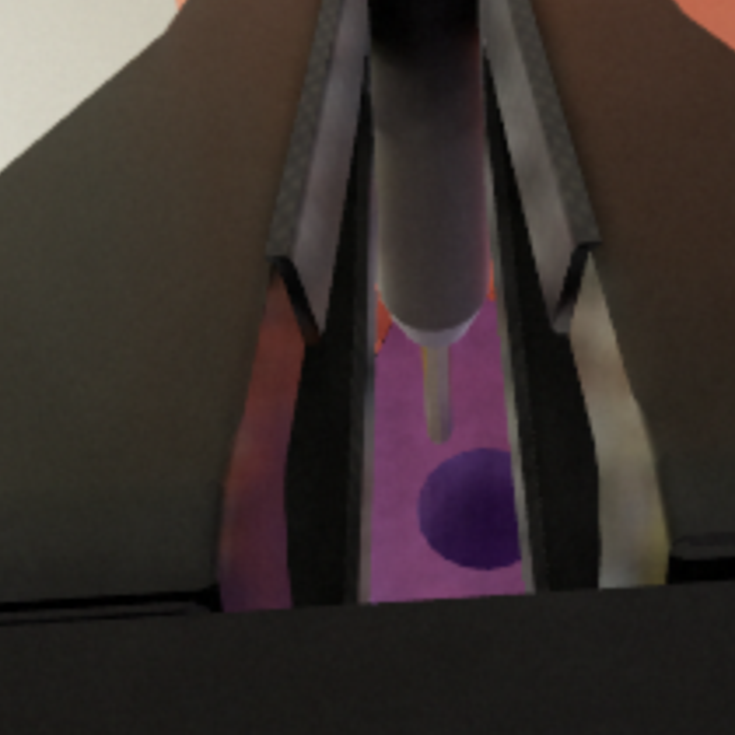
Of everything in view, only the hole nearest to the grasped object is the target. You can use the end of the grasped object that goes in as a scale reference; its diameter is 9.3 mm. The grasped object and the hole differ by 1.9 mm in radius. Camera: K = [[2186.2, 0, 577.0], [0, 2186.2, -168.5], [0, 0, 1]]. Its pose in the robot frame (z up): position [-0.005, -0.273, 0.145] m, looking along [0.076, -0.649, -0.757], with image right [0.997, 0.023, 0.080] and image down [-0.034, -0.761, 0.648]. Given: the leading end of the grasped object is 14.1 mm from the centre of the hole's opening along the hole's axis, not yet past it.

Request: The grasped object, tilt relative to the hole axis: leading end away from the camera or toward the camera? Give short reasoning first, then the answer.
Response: If it were straight, the grasped object would be seen about 34° from end-on
It's seen about 26° from end-on
Its rear end leans 34 - 26 = 8° toward the camera, so its leading end points away from the camera
Final answer: Away
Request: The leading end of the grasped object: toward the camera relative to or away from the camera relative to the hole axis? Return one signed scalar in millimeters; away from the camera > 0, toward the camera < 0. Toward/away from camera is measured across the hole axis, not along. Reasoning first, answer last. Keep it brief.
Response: Leading end at [440, 443], hole at [485, 507]
Gap along the axis ≈ 14.1 mm
Pushed straight in, it lands at [443, 529]
Its miss has a component of 20.5 px toward the camera
Scale that way ≈ 9.3 px/mm
Offset = 20.5 / 9.3 = 2.2 mm
Final answer: -2.2
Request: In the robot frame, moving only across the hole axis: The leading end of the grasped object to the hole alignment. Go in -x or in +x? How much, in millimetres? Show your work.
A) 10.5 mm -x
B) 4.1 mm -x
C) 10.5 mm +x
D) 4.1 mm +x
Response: Move right ≈ 4.1 mm, along [1.00, 0.00, 0.02]
Move away from the camera ≈ 2.2 mm, along [0.02, 0.00, -1.00]
x: 4.1 × 1.0 + 2.2 × 0.02 = 4.1 mm
Final answer: D
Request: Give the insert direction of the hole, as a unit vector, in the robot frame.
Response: [0.00, -1.00, 0.00]
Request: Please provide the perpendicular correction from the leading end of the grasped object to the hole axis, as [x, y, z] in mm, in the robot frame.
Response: [4.1, 0.0, -2.1]
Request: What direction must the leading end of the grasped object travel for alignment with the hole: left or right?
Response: Right
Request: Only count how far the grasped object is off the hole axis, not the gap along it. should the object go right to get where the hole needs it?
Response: yes
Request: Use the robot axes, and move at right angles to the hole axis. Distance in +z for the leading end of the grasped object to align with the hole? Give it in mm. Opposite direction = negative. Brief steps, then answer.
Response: Move right ≈ 4.1 mm, along [1.00, 0.00, 0.02]
Move away from the camera ≈ 2.2 mm, along [0.02, 0.00, -1.00]
z: 4.1 × 0.02 + 2.2 × -1.0 = -2.1 mm
Final answer: -2.1
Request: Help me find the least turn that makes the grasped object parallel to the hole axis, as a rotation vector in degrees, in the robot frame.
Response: [-8, 0, 0]
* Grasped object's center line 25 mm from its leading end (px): [435, 305]
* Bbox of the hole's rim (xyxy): [416, 448, 554, 569]
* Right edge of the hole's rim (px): [554, 505]
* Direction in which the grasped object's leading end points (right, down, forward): [-0.03, 0.66, 0.75]
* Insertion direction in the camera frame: [-0.02, 0.76, 0.65]
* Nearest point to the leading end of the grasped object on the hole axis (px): [484, 421]
